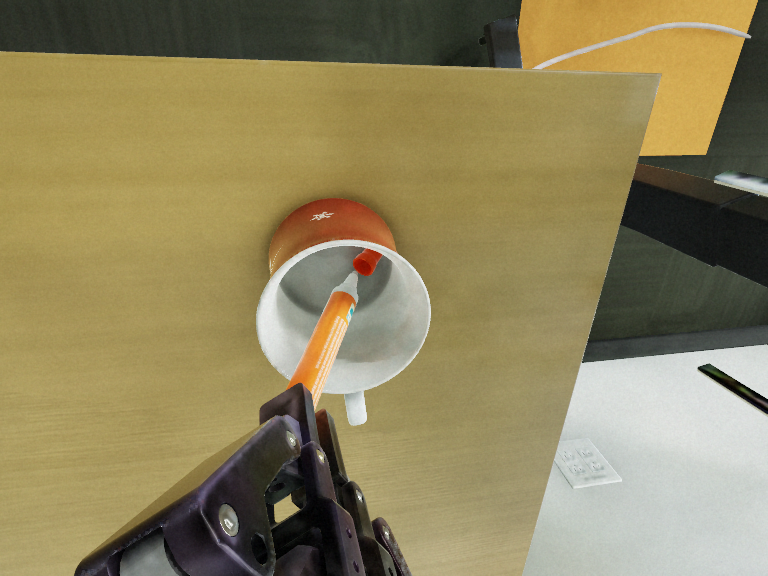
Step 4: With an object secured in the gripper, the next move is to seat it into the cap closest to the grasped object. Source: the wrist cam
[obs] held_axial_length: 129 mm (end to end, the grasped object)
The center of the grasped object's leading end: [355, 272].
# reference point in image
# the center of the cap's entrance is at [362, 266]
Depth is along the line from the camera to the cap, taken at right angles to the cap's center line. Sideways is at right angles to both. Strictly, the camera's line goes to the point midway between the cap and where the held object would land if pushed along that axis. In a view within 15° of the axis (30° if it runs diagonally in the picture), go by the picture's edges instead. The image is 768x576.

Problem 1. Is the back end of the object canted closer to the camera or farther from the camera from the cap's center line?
Closer
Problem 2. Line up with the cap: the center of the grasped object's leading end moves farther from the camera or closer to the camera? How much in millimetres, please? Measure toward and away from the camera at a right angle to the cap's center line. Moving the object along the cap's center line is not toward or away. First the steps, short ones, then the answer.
Leading end at [355, 272], cap at [362, 266]
Gap along the axis ≈ 5.0 mm
Pushed straight in, it lands at [359, 267]
Its miss has a component of 3.0 px farther from the camera
Scale that way ≈ 0.97 px/mm
Offset = 3.0 / 0.97 = 3.1 mm
=> Closer, 3.1 mm
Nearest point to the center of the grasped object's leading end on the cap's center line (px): [359, 271]
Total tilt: 15°
